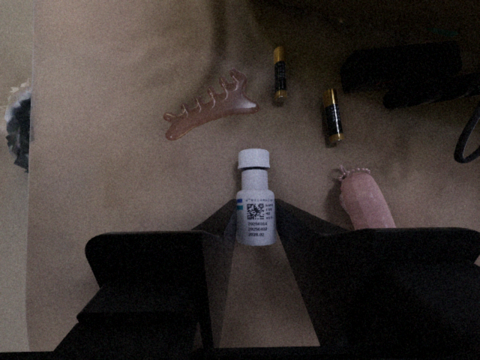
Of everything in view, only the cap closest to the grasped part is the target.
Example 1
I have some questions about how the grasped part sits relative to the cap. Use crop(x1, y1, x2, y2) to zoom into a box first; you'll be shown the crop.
crop(200, 150, 320, 270)
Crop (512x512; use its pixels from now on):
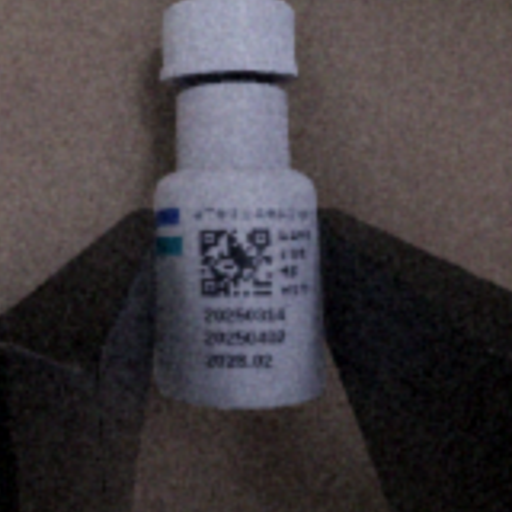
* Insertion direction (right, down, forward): [-0.01, -1.00, 0.06]
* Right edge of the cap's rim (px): x=287, y=79
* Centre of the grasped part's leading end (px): x=230, y=97
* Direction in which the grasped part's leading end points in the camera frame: [-0.01, -0.98, 0.22]
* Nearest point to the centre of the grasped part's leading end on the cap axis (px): x=228, y=100

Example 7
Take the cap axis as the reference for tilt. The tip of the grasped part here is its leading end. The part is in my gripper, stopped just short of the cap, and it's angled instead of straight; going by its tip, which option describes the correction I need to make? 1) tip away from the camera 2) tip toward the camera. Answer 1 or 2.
2

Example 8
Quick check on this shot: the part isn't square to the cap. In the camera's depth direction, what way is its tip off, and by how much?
Away from the camera, 9°
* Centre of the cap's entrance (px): x=228, y=80
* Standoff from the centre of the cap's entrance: 3.6 mm
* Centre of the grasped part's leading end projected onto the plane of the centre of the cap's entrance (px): x=230, y=77
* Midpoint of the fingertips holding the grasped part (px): x=220, y=237

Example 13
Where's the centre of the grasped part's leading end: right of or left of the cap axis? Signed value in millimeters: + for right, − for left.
0.4

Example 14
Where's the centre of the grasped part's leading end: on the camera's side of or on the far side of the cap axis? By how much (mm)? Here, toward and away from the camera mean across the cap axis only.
Hard to tell from this view: somewhere between 15.0 mm to the camera's side and 4.0 mm to the far side. A closer look or another angle would help.
